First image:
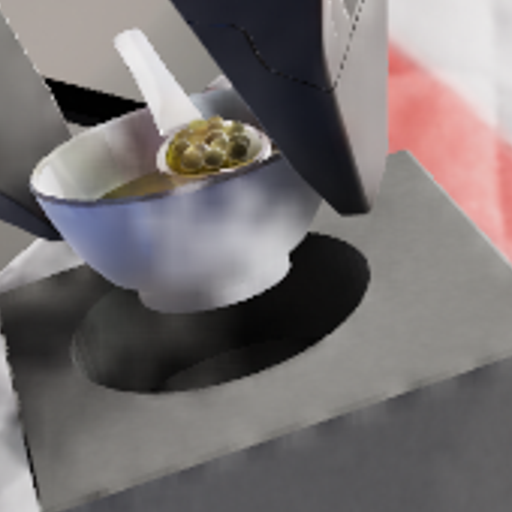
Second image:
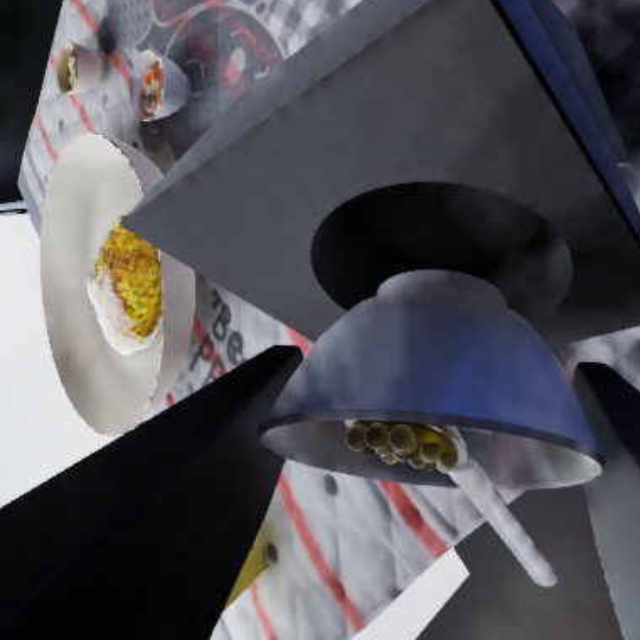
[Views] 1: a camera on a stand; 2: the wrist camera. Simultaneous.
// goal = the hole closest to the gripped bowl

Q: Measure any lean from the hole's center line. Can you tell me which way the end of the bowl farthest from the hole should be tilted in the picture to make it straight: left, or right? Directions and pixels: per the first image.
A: Left
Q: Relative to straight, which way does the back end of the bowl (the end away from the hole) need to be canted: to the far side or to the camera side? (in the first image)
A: Camera side
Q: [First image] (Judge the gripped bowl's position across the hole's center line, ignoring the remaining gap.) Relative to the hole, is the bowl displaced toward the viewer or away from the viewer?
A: Away from the viewer
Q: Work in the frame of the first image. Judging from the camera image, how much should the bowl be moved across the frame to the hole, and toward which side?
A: 0.8 mm toward the left
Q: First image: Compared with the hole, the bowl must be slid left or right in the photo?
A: Left
